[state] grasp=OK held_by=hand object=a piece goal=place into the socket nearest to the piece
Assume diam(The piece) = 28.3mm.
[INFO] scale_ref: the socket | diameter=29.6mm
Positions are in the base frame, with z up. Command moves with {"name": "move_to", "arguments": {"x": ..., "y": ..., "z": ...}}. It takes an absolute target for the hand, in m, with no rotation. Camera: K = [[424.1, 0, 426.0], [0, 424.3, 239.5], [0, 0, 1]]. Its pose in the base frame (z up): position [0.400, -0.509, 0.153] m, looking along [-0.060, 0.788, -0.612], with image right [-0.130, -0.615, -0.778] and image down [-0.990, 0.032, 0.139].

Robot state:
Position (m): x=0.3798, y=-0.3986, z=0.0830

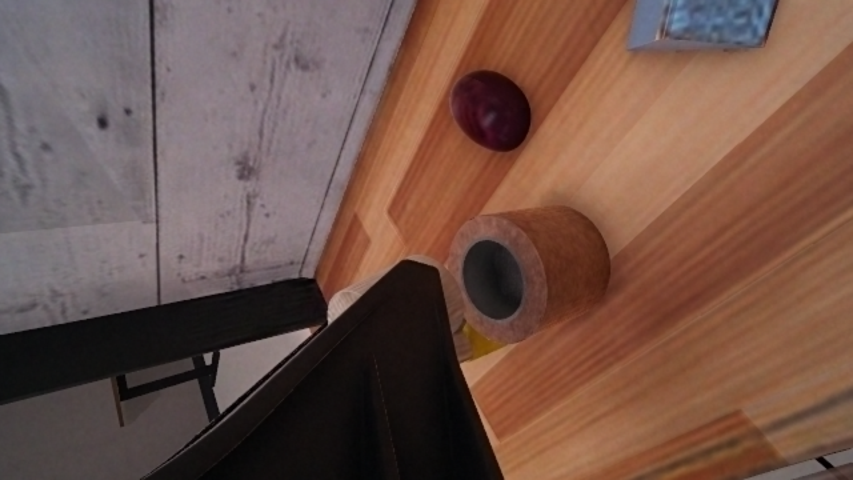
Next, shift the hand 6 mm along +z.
{"name": "move_to", "arguments": {"x": 0.3798, "y": -0.3986, "z": 0.0890}}
